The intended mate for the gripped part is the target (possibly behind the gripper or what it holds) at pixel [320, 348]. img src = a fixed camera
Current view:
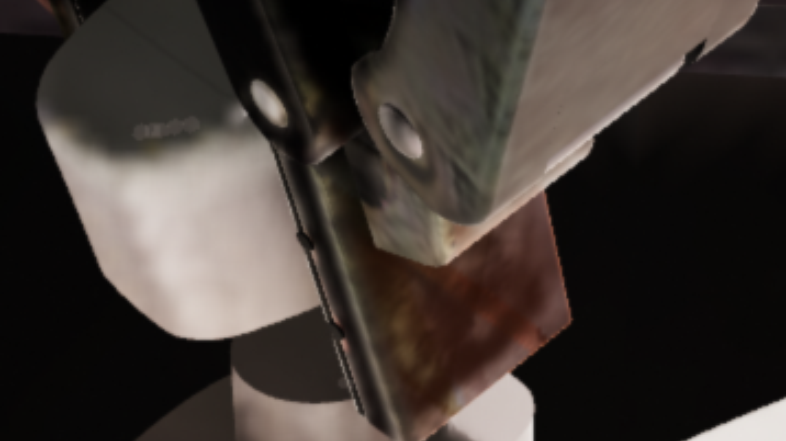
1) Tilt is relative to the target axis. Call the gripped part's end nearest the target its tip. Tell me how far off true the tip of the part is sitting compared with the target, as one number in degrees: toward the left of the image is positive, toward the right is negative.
-11°
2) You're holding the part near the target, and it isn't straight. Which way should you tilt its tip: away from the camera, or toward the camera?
toward
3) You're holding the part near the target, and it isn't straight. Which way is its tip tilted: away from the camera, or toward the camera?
away
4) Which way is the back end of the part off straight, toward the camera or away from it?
Toward the camera, by 11°.
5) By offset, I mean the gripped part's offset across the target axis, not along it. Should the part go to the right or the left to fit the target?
It should go to the left.
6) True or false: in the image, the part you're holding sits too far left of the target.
False
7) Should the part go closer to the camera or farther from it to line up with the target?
Closer
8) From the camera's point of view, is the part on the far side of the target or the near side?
The far side
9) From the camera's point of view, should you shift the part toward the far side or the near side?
The near side
